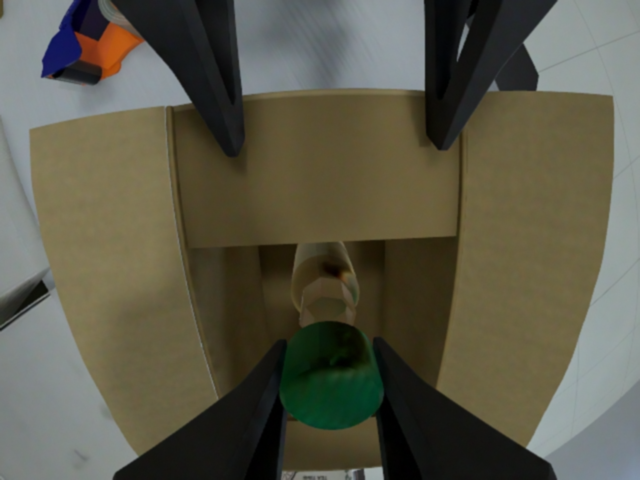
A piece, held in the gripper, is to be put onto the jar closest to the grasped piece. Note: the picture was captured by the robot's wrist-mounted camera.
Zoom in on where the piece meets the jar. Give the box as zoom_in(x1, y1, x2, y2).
zoom_in(220, 240, 410, 430)
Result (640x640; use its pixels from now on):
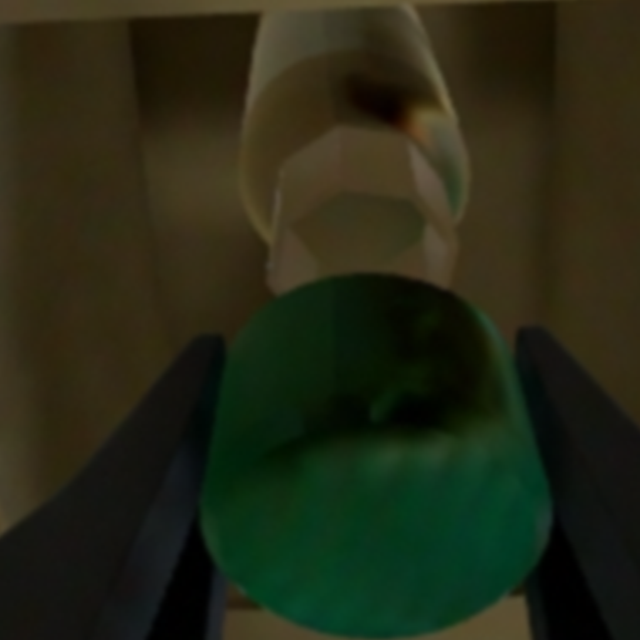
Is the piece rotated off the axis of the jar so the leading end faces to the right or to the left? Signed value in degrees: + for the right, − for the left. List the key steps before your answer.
Leading end at (370, 397)
20 mm back along its center line: (372, 520)
If it were straight, that would be at (378, 528)
The difference has a component of 5.2 px to the left
At about 11.02 px/mm, that's 5.2 / 11.02 = 0.5 mm
Its tail end leans asin(0.5 / 20) = 1° that way, so its leading end points to the right
=> 1
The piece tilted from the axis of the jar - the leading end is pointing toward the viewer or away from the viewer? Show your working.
If it were straight, the piece would be seen about 39° from end-on
It's seen about 35° from end-on
Its tail end leans 39 - 35 = 4° toward the viewer, so its leading end points away from the viewer
=> Away
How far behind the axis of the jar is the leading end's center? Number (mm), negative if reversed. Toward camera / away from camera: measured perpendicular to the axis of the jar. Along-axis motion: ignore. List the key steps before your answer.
Leading end at (370, 397), jar at (362, 266)
Gap along the axis ≈ 33.0 mm
Pushed straight on, it lands at (360, 246)
Its miss has a component of 20.3 px toward the viewer
Scale that way ≈ 6.27 px/mm
Offset = 20.3 / 6.27 = 3.2 mm
=> -3.2
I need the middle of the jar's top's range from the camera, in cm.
14.1 cm
